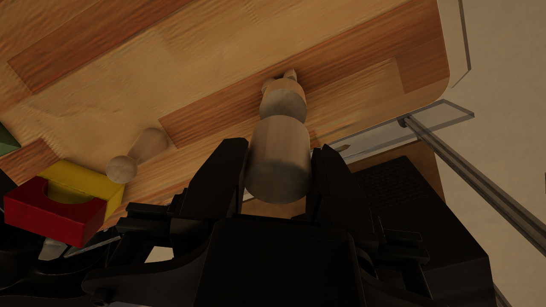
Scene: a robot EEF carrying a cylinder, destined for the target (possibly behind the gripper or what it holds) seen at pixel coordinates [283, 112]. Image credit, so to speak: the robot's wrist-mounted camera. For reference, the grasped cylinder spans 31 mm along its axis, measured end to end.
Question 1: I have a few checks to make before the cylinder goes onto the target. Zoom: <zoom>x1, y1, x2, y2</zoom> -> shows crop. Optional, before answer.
<zoom>200, 50, 370, 220</zoom>
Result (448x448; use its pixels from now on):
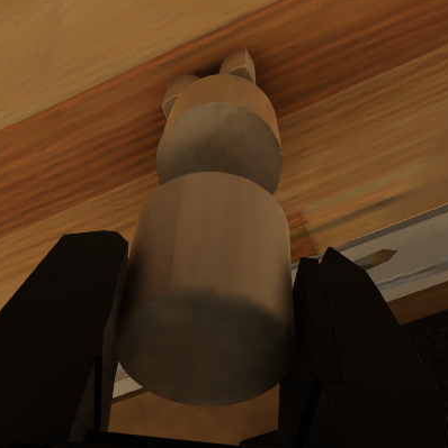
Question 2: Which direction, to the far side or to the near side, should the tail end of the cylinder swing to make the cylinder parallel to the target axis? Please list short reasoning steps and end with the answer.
Leading end at (212, 231)
30 mm back along its center line: (203, 351)
If it were straight, that would be at (204, 310)
The difference has a component of 45.3 px to the far side
At about 5.51 px/mm, that's 45.3 / 5.51 = 8.2 mm
Its tail end leans asin(8.2 / 30) = 16° that way, so its leading end points to the near side
Answer: Near side
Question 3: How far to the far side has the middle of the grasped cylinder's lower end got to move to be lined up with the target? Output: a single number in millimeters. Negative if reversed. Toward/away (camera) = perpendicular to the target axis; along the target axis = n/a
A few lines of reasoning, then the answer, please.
Leading end at (212, 231), target at (218, 165)
Gap along the axis ≈ 30.4 mm
Pushed straight on, it lands at (217, 178)
Its miss has a component of 13.9 px to the far side
Scale that way ≈ 4.23 px/mm
Offset = 13.9 / 4.23 = 3.3 mm
Answer: -3.3
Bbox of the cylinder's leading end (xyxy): [136, 168, 289, 286]
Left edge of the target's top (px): (155, 159)
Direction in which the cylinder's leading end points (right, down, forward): [0.07, -0.68, 0.73]
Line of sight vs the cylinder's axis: 39°
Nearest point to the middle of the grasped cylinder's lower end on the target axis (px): (214, 215)
